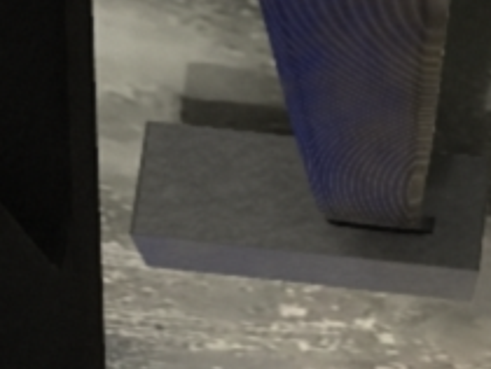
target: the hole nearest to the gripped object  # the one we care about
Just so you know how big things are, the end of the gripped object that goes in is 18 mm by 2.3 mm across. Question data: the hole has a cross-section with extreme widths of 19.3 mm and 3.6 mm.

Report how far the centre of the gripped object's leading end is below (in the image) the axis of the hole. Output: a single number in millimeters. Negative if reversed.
0.1
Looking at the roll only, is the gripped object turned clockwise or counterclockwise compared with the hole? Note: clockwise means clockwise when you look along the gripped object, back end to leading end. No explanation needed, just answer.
clockwise
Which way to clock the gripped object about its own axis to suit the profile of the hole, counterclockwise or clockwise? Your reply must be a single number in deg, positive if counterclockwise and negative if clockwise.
3
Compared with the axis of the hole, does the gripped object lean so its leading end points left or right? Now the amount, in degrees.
1° right
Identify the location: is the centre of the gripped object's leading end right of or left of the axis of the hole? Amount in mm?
1.9 mm left
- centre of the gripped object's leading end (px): (368, 215)
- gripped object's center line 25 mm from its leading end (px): (365, 181)
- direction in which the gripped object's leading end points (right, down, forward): [-0.02, 0.26, 0.97]
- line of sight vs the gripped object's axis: 13°
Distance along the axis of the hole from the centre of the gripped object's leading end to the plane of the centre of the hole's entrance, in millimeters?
Can't tell exactly when looking along the axis: roughly 0 to 20 mm. A look from the side would settle it.
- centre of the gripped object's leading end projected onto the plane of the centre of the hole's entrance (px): (368, 221)
